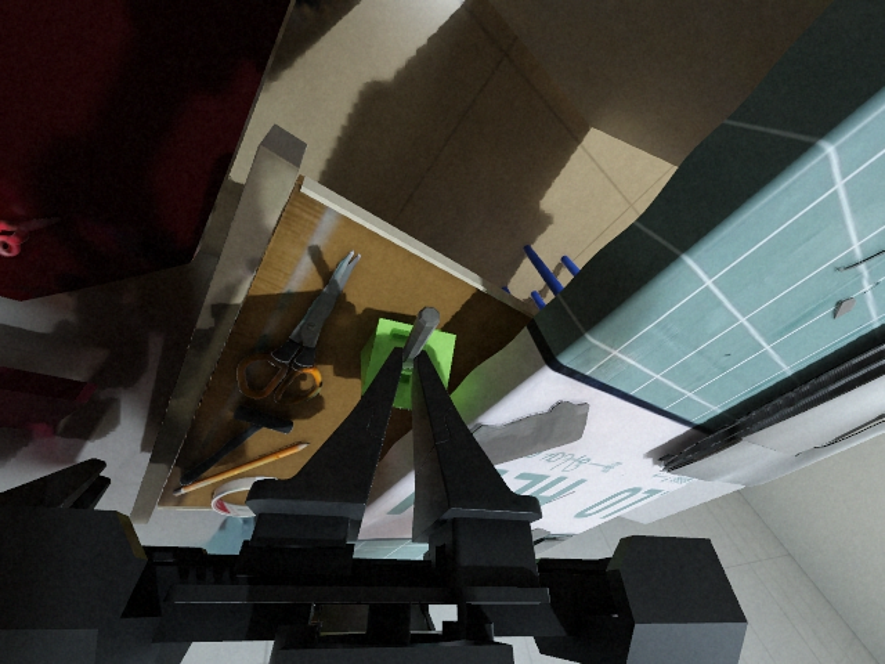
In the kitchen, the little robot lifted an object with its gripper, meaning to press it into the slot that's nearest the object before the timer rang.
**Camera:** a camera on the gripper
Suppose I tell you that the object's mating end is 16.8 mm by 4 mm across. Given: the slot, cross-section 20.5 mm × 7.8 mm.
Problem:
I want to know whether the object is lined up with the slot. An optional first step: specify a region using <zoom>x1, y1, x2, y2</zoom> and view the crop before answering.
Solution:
<zoom>330, 280, 470, 420</zoom>
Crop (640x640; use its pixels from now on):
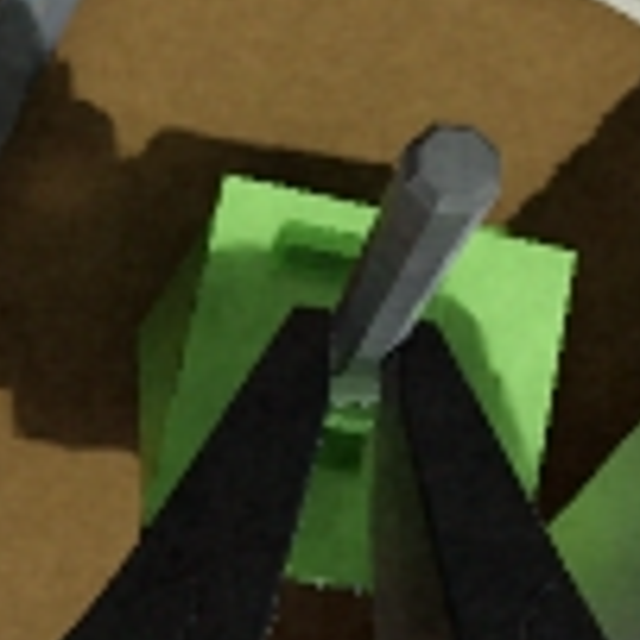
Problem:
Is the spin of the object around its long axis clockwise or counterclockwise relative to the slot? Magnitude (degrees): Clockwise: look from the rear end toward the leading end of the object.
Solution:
Counterclockwise, 10°
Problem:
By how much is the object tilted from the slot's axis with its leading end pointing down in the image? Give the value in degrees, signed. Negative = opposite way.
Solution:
4
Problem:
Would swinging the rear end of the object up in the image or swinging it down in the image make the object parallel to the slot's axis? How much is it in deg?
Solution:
Down, 4°
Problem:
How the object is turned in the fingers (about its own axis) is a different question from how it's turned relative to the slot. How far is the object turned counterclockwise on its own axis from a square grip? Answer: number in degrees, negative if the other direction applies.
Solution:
6
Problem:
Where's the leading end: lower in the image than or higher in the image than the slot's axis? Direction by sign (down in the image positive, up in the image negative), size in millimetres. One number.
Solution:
-0.5
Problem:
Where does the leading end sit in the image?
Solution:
[325, 406]
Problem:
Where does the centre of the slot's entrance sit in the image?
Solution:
[304, 437]
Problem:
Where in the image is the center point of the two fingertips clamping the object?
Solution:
[368, 331]
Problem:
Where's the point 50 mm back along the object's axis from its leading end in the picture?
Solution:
[380, 304]
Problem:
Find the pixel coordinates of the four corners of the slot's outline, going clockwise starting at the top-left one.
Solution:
[239, 397], [378, 424], [368, 477], [227, 449]
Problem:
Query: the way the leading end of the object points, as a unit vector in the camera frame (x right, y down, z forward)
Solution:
[-0.22, 0.29, 0.93]
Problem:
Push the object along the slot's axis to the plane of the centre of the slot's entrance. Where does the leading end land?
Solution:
[304, 433]
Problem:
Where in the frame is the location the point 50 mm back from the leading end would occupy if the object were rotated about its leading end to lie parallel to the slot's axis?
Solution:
[372, 344]
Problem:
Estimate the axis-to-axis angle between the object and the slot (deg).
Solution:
4°
